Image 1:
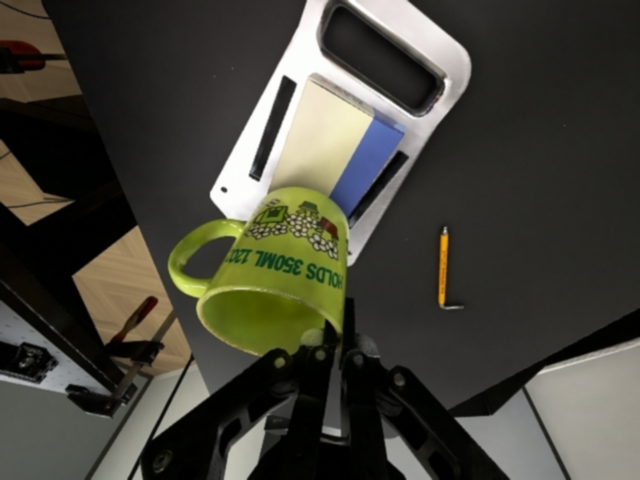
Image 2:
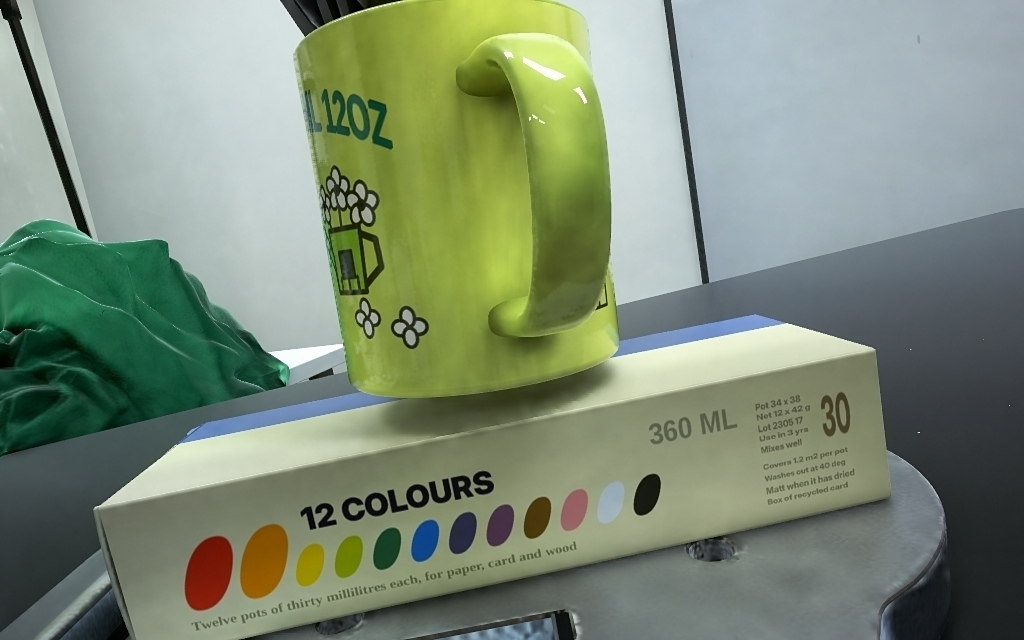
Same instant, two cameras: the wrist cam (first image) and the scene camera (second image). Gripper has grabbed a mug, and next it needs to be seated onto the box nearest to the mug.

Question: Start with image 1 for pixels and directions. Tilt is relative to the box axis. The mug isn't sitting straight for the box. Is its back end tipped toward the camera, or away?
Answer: Away
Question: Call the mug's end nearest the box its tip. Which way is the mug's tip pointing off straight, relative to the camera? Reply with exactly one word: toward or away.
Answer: toward
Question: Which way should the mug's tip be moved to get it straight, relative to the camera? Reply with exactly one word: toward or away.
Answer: away
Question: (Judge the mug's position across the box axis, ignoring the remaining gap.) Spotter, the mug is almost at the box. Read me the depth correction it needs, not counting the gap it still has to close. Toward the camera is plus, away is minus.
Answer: +1.1 mm
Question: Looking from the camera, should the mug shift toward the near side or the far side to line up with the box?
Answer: Near side
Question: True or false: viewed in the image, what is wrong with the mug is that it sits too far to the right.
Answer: True
